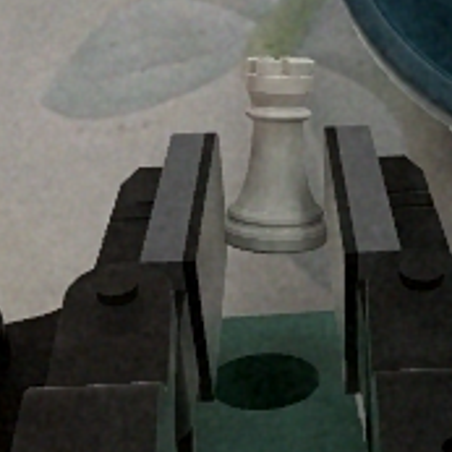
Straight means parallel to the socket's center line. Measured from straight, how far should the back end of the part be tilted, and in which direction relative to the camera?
5°, toward the camera
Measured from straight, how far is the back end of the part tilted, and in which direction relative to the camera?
5°, away from the camera
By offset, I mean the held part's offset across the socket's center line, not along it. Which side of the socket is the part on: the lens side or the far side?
the far side
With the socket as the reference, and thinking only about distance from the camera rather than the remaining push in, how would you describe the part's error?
Further from the camera than the target
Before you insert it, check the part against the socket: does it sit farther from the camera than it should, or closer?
Farther
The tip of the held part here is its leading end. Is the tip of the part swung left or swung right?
It's swung left.
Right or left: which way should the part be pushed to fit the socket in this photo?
It should be pushed to the left.
